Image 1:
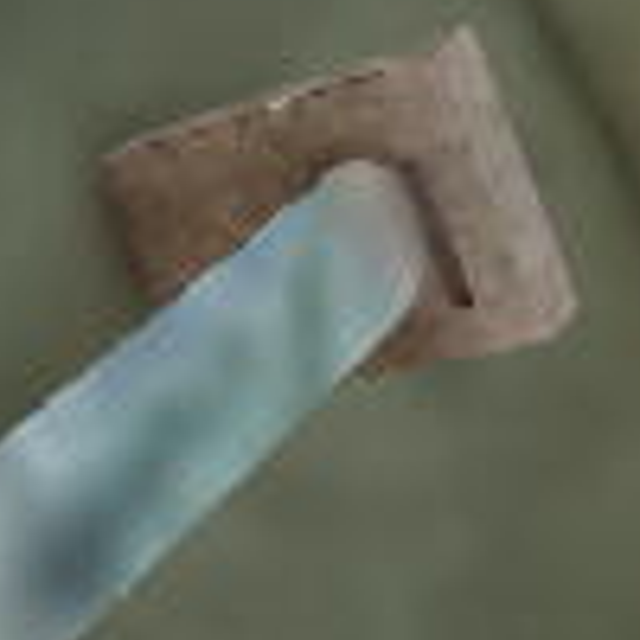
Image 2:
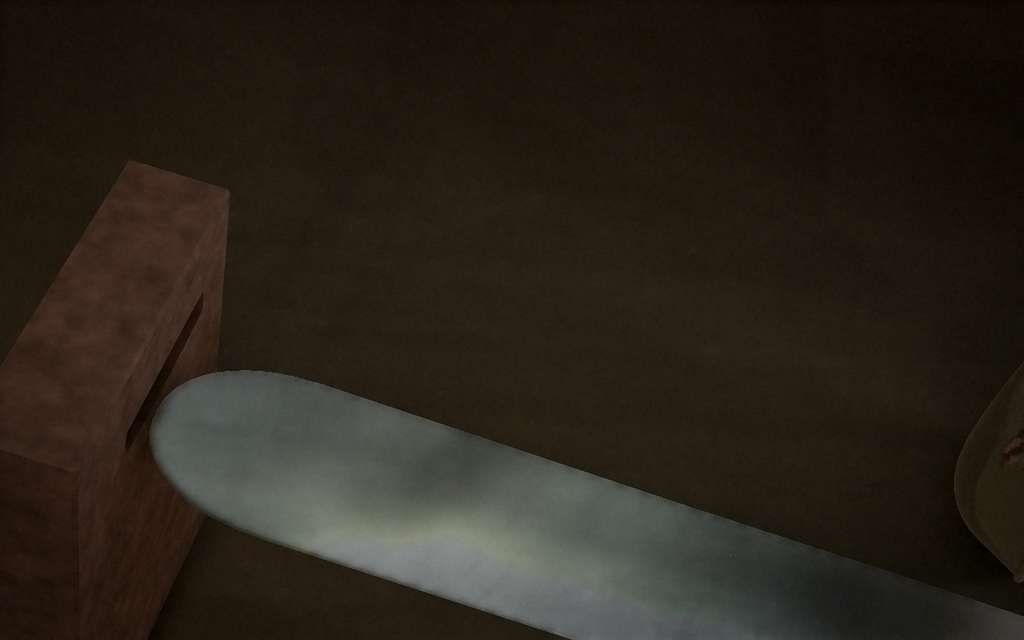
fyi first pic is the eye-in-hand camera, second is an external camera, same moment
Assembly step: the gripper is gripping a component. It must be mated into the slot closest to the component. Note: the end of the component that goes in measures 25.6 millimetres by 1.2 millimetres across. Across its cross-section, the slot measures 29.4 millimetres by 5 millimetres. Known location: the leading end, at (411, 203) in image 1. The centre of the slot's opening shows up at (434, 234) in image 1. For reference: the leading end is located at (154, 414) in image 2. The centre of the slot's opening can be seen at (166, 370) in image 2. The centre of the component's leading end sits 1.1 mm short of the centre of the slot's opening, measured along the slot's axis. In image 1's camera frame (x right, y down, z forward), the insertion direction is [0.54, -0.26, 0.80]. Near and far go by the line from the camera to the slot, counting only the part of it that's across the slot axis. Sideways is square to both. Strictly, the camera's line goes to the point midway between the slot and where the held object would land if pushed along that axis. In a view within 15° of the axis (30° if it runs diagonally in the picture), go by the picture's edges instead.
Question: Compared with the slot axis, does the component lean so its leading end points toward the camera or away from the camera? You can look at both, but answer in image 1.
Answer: Toward
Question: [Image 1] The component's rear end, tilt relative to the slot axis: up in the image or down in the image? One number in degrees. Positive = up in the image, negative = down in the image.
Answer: 0
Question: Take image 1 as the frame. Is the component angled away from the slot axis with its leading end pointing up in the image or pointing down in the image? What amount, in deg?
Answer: 0°
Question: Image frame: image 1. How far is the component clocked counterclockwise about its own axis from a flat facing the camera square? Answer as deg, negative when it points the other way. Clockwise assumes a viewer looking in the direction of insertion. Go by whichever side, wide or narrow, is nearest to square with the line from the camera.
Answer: -24
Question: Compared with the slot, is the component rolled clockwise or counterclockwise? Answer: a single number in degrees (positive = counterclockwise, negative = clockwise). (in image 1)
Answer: 0
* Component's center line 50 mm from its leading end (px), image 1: (259, 344)
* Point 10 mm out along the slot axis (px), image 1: (412, 257)
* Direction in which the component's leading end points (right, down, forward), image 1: [0.59, -0.33, 0.74]
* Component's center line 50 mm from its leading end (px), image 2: (498, 527)
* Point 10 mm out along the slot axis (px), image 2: (233, 391)
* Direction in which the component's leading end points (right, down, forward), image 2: [-0.95, -0.32, -0.05]
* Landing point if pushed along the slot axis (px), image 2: (147, 411)
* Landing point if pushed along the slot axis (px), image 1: (414, 201)
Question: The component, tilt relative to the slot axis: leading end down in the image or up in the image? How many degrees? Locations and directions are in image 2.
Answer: Up, 1°
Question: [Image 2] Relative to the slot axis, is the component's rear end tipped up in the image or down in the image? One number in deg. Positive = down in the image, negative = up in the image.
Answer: 1
